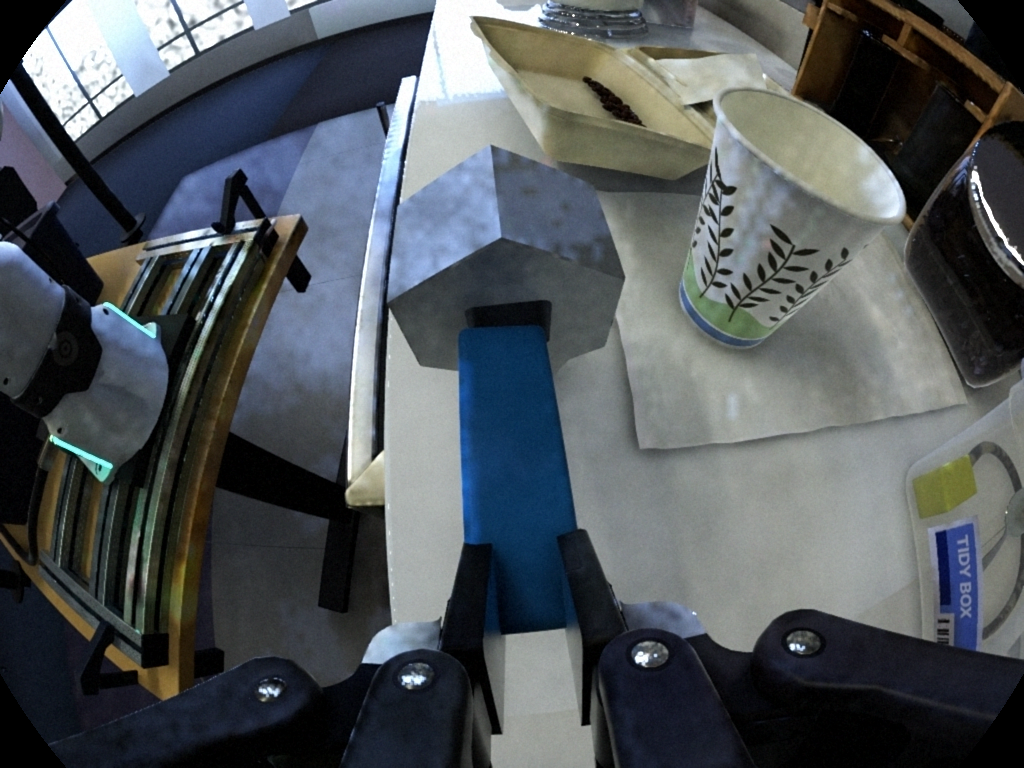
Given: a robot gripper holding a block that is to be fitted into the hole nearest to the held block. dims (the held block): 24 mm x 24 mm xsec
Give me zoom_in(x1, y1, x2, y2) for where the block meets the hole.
zoom_in(180, 220, 700, 740)
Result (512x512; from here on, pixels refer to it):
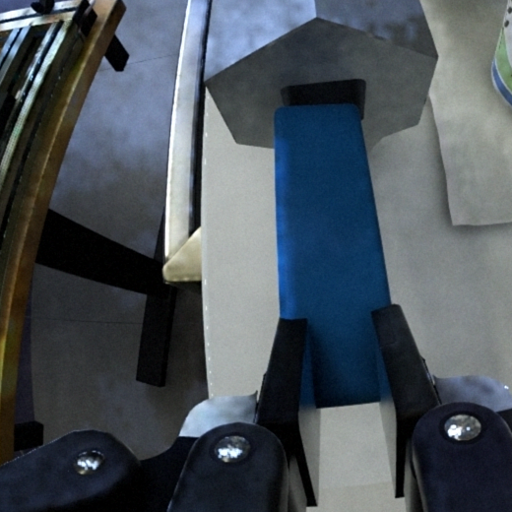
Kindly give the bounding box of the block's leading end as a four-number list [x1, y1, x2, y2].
[274, 100, 358, 153]
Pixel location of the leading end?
[315, 128]
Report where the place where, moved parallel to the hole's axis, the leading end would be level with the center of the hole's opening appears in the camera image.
[313, 106]
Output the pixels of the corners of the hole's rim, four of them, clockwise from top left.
[278, 87], [366, 77], [363, 121], [290, 129]
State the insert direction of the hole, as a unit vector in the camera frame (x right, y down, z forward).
[-0.10, -0.90, 0.42]
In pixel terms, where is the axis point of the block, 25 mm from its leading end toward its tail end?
[322, 201]
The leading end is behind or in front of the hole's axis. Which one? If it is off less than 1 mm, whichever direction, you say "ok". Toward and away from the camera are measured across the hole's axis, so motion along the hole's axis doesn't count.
ok
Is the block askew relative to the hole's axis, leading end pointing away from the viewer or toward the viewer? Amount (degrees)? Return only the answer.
10 deg away
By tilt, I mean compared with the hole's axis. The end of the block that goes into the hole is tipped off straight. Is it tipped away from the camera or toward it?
away
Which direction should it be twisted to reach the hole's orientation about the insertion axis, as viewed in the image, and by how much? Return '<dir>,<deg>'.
counterclockwise,6
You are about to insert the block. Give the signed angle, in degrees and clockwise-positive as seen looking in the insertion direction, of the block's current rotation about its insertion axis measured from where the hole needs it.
+6°
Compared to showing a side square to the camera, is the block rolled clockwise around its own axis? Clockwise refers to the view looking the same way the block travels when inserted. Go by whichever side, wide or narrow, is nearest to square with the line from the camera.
yes
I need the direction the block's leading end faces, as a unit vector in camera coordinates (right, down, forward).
[-0.09, -0.82, 0.56]
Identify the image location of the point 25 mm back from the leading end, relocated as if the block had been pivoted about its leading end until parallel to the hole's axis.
[323, 207]
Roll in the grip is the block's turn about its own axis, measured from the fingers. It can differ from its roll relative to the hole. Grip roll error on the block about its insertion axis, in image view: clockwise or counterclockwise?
clockwise
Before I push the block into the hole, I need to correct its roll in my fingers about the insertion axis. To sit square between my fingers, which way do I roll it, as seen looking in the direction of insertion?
Counterclockwise
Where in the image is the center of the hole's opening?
[324, 105]
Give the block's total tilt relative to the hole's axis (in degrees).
10
